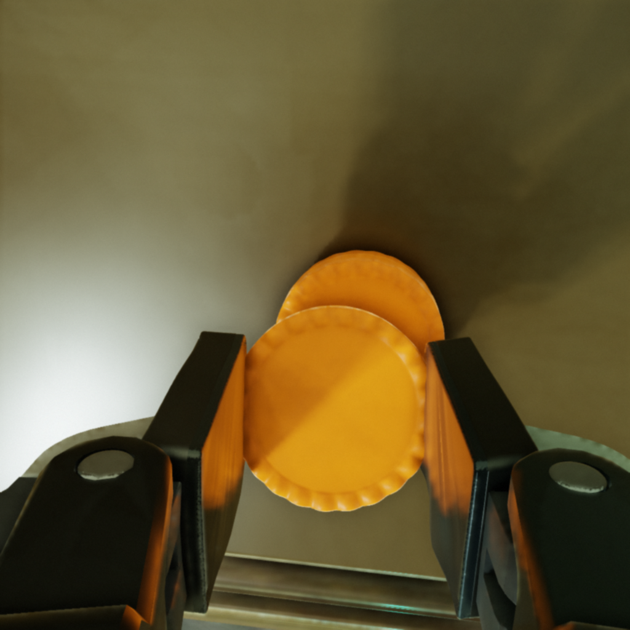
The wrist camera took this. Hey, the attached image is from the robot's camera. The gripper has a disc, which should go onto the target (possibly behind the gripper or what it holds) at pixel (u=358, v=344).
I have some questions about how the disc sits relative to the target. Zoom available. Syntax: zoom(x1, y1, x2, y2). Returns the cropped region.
zoom(120, 150, 490, 520)
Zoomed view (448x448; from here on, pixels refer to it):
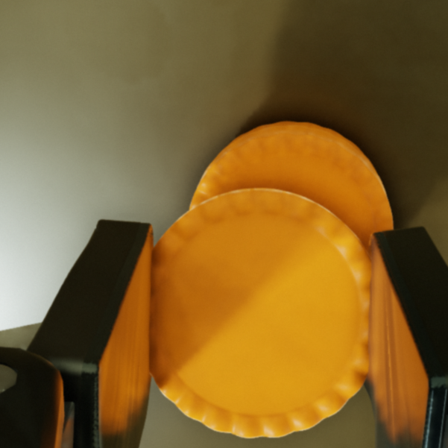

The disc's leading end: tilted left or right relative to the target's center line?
Left

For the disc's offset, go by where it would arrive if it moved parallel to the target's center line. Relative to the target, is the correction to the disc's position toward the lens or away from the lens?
Toward the lens

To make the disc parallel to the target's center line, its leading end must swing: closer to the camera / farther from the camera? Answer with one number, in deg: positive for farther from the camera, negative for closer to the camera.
-15

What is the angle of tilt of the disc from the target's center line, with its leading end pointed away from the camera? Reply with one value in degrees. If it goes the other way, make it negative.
+15

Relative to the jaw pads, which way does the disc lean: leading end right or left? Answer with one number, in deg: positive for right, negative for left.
0
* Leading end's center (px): (258, 305)
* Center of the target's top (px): (288, 235)
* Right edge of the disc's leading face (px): (376, 317)
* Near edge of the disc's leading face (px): (268, 188)
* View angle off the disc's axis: 12°
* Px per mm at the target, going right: 6.5
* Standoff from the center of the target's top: 17.5 mm
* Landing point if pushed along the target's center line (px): (265, 256)
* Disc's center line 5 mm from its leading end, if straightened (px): (256, 322)
